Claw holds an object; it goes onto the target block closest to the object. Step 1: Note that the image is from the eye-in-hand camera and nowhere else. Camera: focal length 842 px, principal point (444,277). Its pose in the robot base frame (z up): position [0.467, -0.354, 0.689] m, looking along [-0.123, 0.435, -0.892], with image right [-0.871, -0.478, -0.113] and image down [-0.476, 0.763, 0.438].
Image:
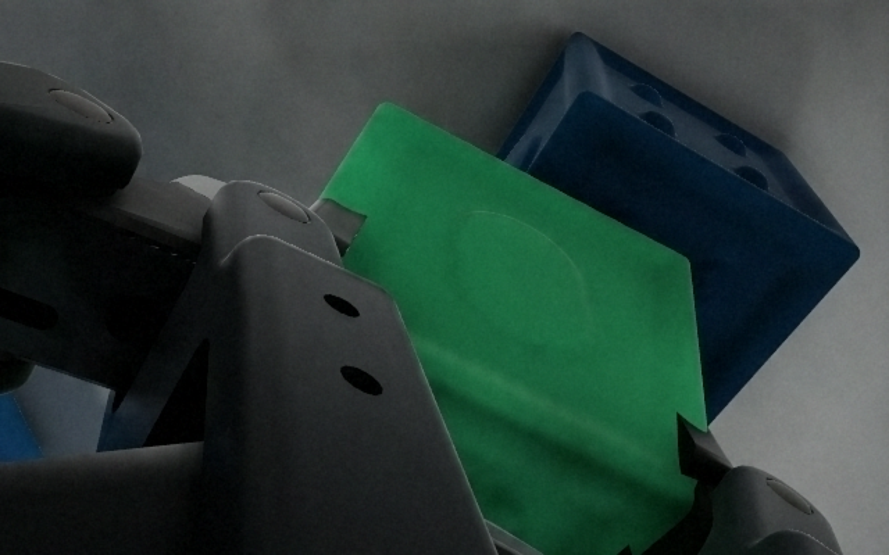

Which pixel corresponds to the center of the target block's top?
(629,301)
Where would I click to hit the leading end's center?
(465,299)
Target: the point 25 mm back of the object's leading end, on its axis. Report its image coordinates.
(439,394)
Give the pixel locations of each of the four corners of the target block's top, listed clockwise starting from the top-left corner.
(580,85), (867,255), (668,476), (416,342)
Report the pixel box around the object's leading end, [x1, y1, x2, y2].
[273, 94, 694, 458]
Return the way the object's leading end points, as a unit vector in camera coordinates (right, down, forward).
[0.18, -0.54, 0.82]
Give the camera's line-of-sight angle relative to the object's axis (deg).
36 degrees
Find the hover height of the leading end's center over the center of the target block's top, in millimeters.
3.7 mm
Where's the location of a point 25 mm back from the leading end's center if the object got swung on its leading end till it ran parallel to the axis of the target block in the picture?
(450,378)
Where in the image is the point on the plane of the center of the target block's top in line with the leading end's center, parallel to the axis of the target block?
(467,289)
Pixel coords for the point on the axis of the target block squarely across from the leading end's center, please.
(630,311)
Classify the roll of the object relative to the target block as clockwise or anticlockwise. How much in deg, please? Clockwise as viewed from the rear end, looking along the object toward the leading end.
anticlockwise, 2 degrees
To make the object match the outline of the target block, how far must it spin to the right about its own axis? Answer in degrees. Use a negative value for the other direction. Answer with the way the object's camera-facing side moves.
2
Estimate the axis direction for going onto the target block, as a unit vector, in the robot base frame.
[0.00, 0.00, -1.00]
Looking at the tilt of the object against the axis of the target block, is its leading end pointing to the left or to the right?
right
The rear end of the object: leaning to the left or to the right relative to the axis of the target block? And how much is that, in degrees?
left, 4 degrees
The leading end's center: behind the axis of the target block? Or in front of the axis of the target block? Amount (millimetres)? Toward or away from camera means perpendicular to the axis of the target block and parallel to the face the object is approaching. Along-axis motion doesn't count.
in front, 2.0 mm
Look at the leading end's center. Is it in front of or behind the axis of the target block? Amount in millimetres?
in front, 2.0 mm
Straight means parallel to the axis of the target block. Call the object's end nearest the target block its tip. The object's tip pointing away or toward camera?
toward
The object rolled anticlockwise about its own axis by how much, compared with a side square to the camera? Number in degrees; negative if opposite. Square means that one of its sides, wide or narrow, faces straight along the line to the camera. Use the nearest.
-14
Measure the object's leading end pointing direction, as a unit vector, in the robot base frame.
[0.01, -0.14, -0.99]
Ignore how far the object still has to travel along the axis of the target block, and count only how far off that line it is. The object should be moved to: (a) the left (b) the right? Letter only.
b
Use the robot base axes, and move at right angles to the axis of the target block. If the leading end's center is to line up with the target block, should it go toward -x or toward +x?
-x
